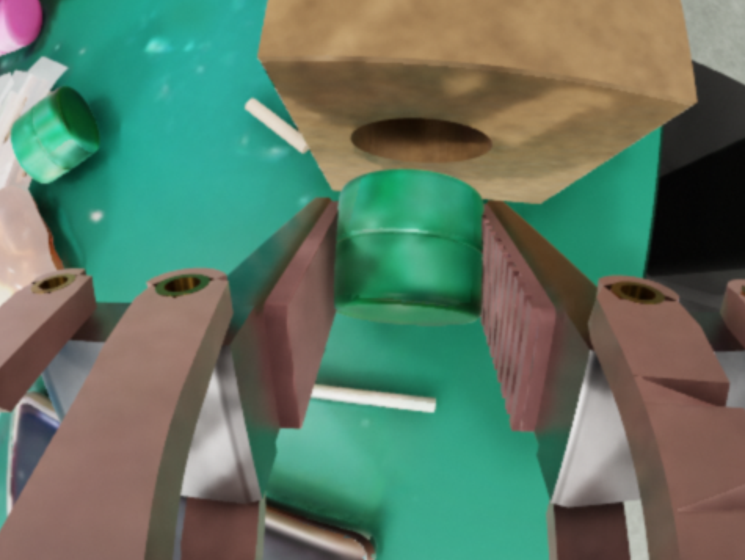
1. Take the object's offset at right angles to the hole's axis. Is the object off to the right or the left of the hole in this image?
The left

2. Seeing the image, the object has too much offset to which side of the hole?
The left

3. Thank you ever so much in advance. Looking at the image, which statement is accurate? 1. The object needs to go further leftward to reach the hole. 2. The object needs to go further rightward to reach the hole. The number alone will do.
2

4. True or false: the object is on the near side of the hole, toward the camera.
True

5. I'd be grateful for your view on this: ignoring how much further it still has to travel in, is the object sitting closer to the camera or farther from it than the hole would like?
closer

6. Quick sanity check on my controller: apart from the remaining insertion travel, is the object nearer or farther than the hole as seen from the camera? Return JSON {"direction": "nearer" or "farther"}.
{"direction": "nearer"}

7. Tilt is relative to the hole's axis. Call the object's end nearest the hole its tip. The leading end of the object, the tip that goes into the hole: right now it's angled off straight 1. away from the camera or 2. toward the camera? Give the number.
1

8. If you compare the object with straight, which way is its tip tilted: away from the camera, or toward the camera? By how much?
Away from the camera, 10 degrees
